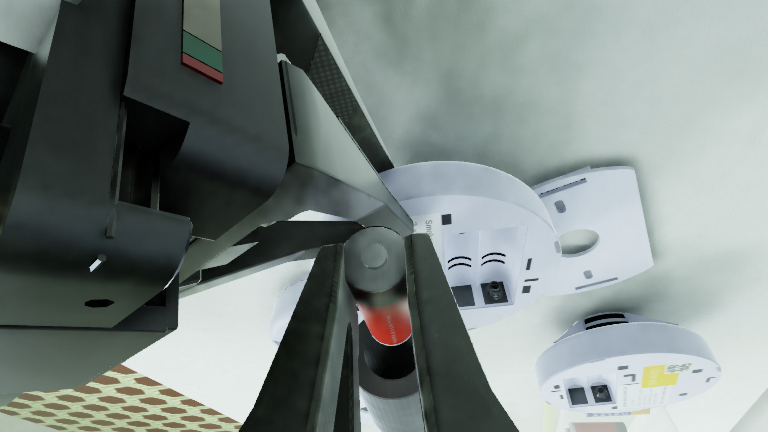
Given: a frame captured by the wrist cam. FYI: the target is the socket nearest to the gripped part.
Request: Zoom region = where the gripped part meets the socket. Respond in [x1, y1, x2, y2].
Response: [260, 120, 530, 390]
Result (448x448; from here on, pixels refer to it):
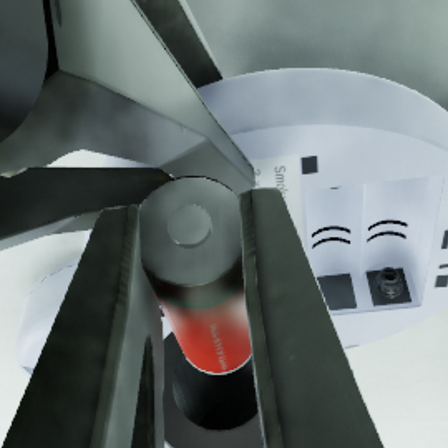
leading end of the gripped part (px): (218, 335)
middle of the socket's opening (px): (220, 381)
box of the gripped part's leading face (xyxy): [179, 297, 257, 375]
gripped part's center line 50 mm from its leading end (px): (189, 224)
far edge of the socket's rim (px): (210, 337)
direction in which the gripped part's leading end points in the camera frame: [0.08, 0.48, 0.87]
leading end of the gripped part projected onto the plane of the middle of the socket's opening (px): (223, 356)
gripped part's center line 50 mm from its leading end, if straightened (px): (173, 144)

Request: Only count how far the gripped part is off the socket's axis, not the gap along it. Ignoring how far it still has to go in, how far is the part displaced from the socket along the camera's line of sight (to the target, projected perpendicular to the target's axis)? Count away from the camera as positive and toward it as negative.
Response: +5 mm

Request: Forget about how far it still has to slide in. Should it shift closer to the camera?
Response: Yes

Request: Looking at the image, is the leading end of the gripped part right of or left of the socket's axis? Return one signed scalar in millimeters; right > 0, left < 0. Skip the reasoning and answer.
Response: +2

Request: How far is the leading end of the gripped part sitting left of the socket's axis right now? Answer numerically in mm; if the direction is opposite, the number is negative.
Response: -2

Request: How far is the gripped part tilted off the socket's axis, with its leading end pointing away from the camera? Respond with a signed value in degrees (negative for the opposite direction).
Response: +14

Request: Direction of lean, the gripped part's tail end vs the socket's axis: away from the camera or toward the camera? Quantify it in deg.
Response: toward, 14 degrees
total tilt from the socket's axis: 14 degrees
